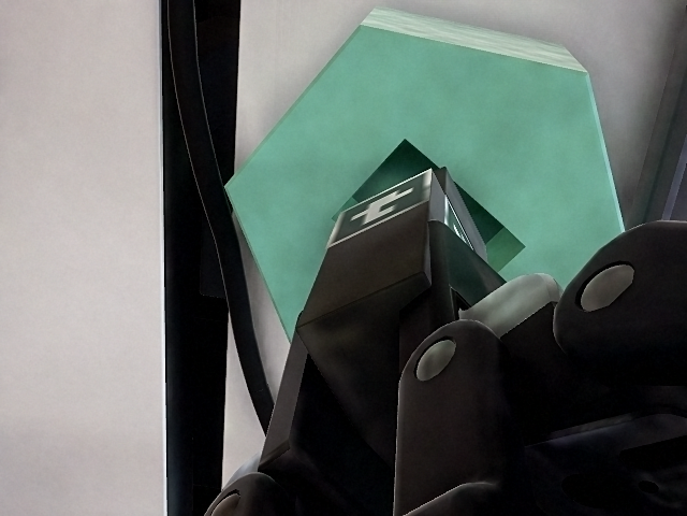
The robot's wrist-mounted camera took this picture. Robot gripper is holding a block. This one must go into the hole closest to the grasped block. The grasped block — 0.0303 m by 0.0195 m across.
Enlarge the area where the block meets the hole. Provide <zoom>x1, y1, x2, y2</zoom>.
<zoom>170, 30, 570, 430</zoom>
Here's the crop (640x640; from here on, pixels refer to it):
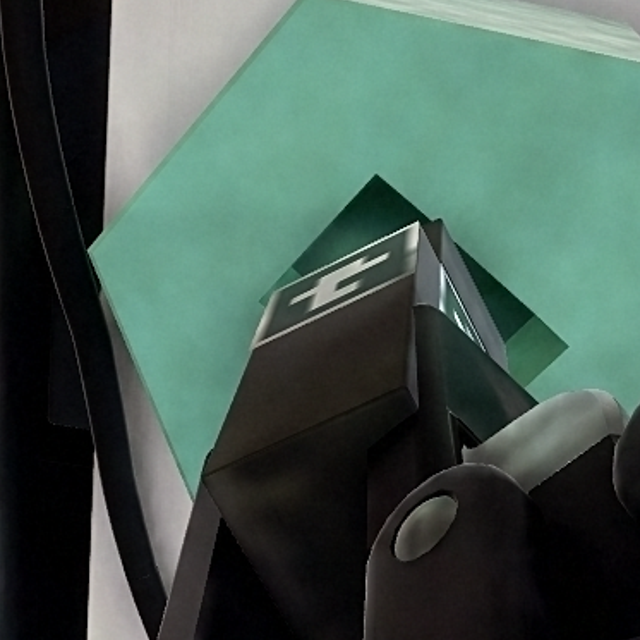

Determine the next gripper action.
Twist the block 21° counterclockwise, as seen from its rear end. Shift the block 2.6 mm away from the camera. Then push it straight in.

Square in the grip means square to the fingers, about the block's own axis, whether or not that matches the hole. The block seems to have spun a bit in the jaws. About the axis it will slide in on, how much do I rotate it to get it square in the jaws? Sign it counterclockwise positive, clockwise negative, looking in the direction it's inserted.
14°

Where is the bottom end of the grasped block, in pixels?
(407, 313)

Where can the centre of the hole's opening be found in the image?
(412, 323)

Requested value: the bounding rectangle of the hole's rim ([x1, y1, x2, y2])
[256, 172, 571, 462]

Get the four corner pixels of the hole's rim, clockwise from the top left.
(377, 172), (571, 346), (444, 462), (256, 301)

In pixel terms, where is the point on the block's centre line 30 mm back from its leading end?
(399, 404)

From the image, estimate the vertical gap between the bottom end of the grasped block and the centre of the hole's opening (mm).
2.9 mm

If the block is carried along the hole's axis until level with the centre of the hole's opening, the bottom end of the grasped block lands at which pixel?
(407, 305)
